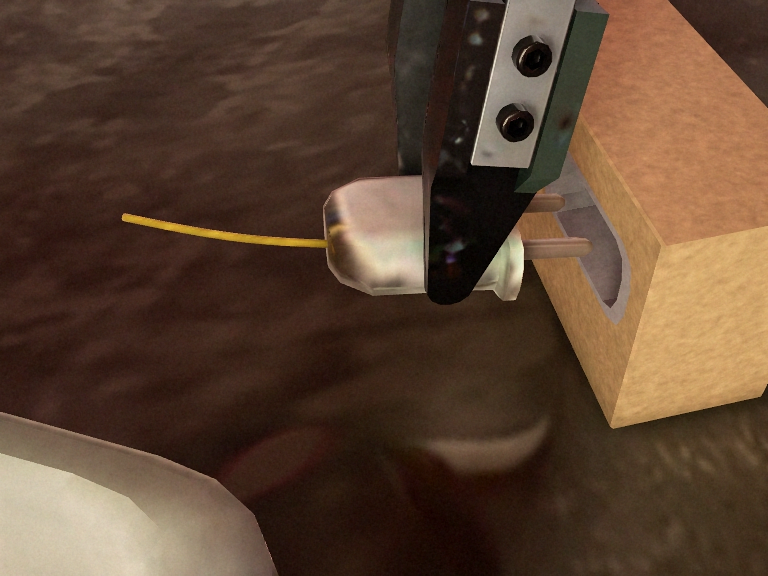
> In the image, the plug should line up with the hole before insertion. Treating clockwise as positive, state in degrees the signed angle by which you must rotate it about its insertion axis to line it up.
+11°
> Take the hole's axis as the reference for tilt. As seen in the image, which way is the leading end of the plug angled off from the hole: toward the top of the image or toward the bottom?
bottom
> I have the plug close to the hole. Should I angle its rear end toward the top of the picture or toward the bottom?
Bottom
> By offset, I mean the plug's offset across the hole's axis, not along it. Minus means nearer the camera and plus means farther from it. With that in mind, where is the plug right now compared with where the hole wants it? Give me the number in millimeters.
-14.4 mm
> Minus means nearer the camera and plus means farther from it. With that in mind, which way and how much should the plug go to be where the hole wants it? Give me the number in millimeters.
+14.4 mm
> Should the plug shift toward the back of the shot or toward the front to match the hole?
Toward the back
